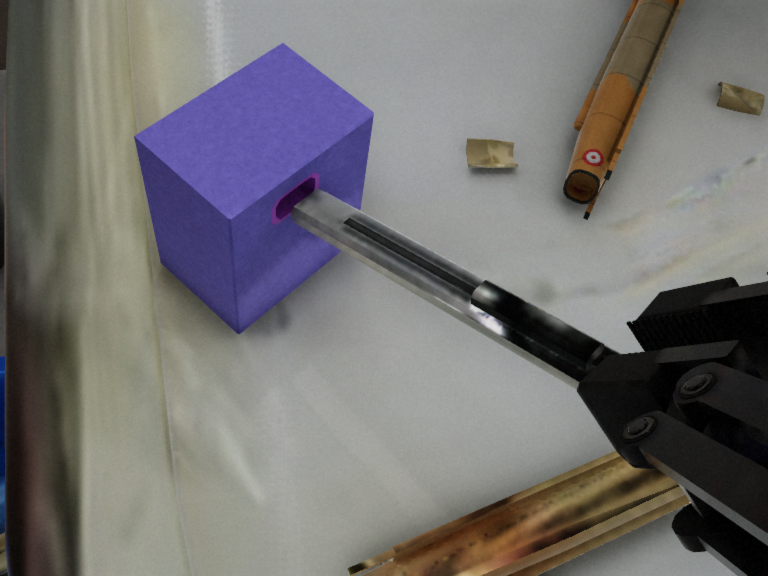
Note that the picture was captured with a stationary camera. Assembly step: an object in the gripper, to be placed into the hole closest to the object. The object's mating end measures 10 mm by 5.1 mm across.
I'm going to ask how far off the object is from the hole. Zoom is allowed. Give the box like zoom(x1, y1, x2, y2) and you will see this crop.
zoom(230, 130, 420, 320)
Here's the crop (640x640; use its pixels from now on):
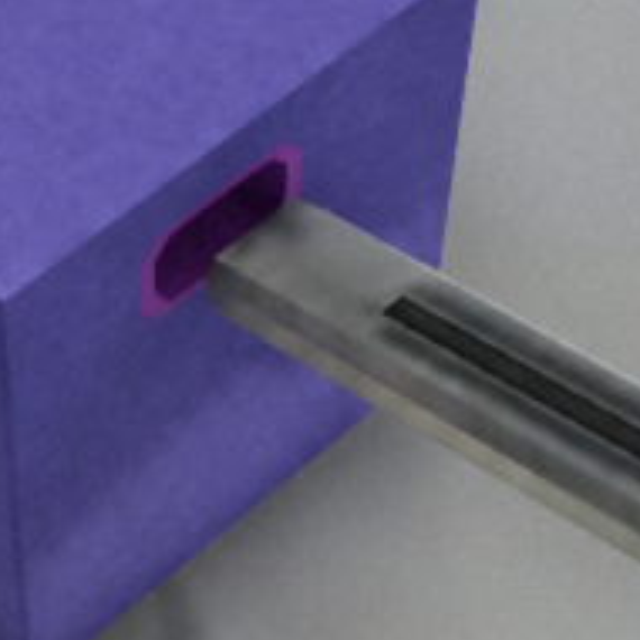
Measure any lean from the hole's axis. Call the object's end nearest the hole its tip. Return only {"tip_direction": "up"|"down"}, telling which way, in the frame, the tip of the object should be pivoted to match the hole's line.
{"tip_direction": "up"}
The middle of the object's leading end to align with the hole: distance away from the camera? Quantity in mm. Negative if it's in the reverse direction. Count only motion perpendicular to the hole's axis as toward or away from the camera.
2.0
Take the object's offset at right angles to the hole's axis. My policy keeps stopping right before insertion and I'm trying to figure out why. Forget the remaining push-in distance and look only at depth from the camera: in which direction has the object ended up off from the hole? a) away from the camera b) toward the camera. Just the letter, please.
b
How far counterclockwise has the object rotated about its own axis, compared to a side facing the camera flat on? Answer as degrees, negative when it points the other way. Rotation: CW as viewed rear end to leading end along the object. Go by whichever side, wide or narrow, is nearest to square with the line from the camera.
-35
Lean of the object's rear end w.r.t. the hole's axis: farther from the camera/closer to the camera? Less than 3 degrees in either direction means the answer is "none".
Closer
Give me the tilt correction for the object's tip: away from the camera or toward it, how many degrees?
Toward the camera, 15°
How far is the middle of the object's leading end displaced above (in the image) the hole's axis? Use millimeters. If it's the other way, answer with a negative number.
0.5
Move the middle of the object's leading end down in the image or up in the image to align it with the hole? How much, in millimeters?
Down, 0.5 mm
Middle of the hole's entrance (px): x=221, y=230
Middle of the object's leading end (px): x=261, y=255
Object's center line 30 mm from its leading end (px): x=587, y=441
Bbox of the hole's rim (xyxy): [153, 160, 287, 301]
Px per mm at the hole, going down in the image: 14.4
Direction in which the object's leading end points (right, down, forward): [-0.73, -0.44, 0.52]
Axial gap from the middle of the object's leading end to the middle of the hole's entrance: 4.4 mm
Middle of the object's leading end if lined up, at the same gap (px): x=266, y=268
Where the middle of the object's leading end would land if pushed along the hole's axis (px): x=215, y=217
